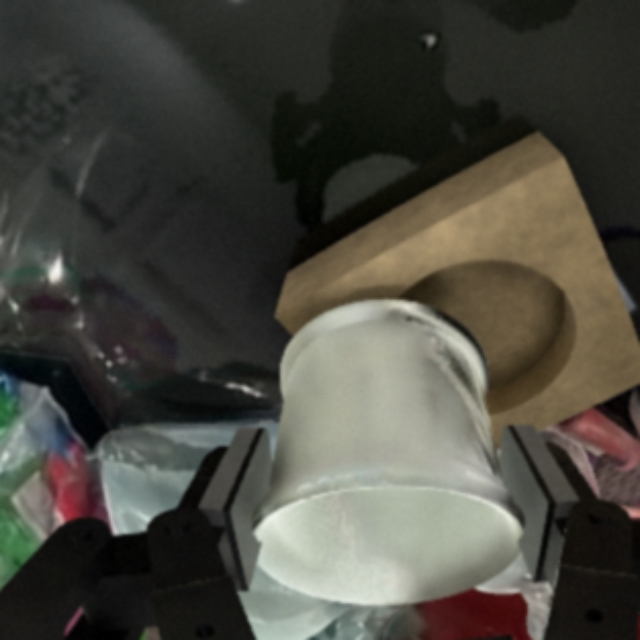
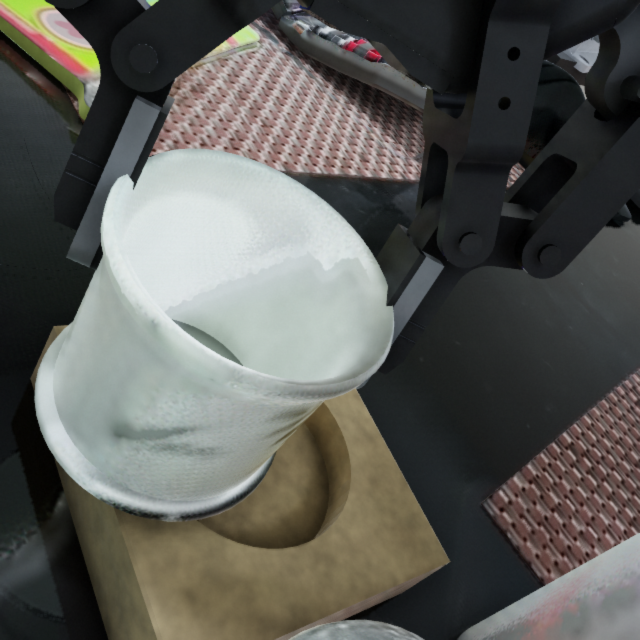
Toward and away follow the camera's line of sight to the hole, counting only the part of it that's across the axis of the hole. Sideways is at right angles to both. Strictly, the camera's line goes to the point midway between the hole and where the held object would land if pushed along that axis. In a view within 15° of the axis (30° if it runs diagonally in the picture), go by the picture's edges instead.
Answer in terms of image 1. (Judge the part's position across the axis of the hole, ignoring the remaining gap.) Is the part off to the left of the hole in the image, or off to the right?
It's off to the left.
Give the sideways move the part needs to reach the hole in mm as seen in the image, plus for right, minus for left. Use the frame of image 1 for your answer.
+31 mm
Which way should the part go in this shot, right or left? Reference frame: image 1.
It should go right.
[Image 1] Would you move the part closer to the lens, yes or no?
Yes
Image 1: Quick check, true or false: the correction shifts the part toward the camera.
True
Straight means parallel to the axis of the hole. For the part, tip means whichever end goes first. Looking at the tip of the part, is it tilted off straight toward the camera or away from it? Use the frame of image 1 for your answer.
Toward
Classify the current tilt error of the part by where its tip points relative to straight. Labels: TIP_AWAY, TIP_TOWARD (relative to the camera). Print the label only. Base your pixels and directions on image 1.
TIP_TOWARD
